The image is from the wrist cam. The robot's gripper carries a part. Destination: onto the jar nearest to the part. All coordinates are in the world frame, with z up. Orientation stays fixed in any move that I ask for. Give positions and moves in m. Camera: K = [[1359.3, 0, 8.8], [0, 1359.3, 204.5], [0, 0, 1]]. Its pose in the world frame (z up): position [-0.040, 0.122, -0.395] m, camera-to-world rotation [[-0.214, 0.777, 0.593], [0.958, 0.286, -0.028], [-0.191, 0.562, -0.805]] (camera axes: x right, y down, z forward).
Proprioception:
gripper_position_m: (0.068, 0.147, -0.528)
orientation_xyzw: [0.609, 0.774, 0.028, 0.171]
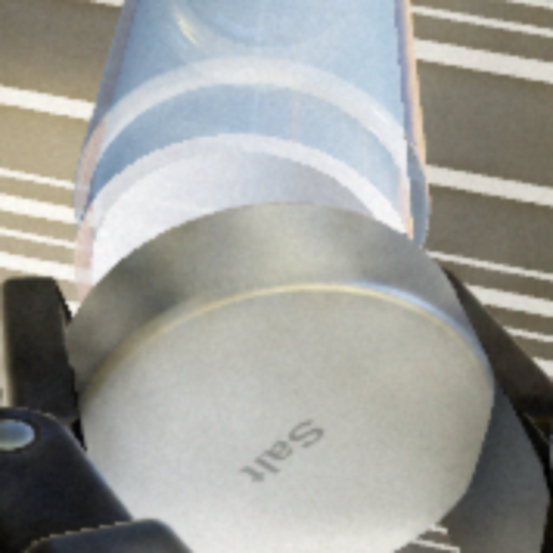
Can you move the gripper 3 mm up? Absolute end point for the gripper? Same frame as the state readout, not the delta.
(0.068, 0.147, -0.525)

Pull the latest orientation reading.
[0.609, 0.774, 0.028, 0.171]
